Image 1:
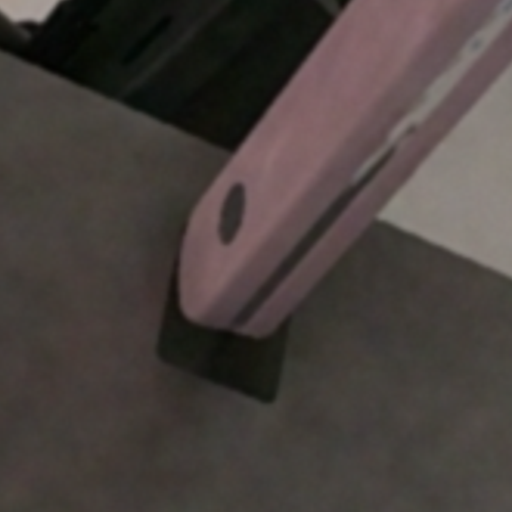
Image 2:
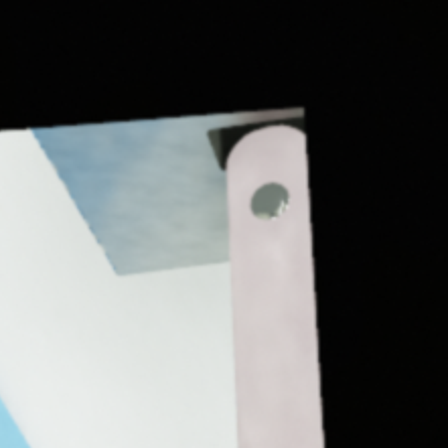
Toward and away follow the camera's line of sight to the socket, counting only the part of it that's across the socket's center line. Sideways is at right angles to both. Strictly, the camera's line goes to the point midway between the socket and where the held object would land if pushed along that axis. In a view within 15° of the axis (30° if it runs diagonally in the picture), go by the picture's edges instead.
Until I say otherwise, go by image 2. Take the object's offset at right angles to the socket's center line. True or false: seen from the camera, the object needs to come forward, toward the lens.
False
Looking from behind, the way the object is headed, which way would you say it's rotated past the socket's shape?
Counterclockwise.
